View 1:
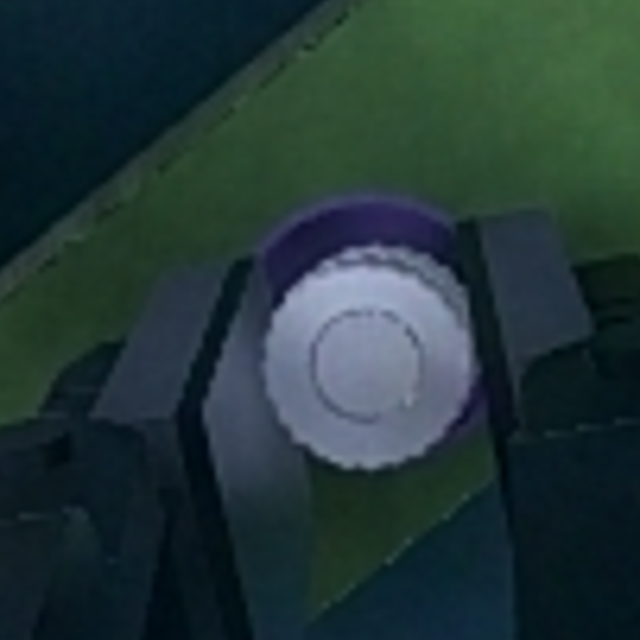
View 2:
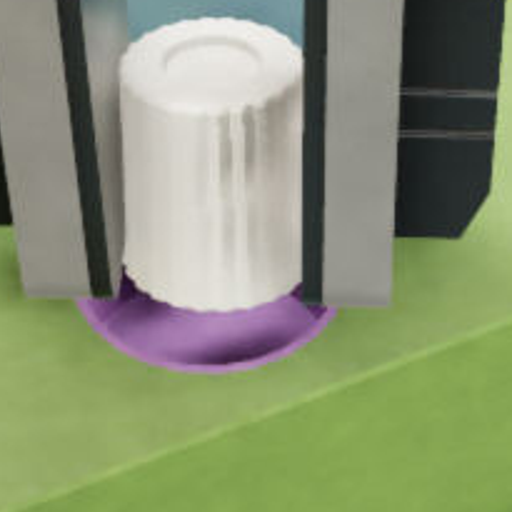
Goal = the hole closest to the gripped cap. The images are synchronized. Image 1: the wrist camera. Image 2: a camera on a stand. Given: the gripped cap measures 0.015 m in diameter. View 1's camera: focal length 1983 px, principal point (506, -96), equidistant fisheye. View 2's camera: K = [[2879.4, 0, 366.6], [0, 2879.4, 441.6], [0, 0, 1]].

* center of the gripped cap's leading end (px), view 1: (382, 343)
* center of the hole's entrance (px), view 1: (371, 333)
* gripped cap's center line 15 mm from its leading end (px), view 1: (369, 361)
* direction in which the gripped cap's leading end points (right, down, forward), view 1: [0.00, 0.14, 0.99]
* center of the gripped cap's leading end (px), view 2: (218, 259)
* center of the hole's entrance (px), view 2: (209, 271)
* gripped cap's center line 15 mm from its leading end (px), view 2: (213, 94)
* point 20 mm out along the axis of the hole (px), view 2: (205, 82)
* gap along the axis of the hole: 1.8 mm
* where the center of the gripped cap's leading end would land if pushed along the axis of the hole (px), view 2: (219, 275)
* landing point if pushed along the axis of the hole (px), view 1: (382, 336)

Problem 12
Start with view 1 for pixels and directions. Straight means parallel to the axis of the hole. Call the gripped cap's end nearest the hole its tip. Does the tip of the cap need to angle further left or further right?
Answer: Further left

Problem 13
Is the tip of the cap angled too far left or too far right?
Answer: Too far right

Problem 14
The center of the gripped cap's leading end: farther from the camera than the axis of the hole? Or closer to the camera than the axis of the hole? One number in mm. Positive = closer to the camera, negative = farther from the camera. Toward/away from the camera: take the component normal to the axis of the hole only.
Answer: -0.2

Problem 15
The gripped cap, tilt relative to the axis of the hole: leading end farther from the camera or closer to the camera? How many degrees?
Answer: farther, 11°

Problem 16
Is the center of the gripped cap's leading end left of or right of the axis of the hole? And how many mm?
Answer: right, 0.8 mm

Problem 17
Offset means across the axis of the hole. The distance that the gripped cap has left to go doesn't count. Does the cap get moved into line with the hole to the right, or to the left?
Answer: left
